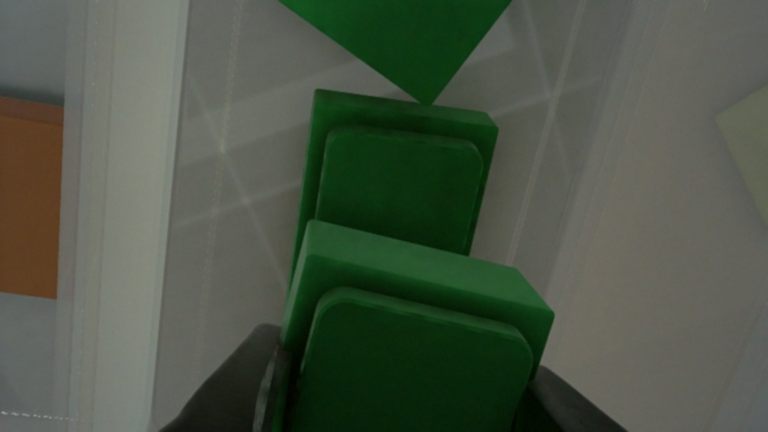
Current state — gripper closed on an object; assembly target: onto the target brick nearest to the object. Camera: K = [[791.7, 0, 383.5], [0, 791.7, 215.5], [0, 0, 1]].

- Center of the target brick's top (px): [380, 294]
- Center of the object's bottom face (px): [387, 344]
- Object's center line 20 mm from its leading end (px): [401, 405]
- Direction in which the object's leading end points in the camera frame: [-0.08, -0.23, 0.97]
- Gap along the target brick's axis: 23.5 mm
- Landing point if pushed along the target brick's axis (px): [374, 269]
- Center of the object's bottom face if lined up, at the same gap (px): [394, 371]

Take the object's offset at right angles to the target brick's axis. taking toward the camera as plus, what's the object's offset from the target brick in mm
+5.2 mm

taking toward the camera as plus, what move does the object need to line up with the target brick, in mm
-5.2 mm

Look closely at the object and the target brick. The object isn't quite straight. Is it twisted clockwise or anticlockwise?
clockwise

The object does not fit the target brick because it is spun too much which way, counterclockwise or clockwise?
clockwise

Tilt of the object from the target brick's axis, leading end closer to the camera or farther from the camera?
Farther

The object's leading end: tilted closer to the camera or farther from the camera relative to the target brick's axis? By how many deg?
Farther, 11°

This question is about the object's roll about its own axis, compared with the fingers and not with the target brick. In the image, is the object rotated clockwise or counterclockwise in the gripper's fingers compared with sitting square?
clockwise

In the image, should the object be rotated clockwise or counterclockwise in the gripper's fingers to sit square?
counterclockwise

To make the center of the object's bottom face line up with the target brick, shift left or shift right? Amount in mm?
Right, 0.3 mm
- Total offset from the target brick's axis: 5.2 mm
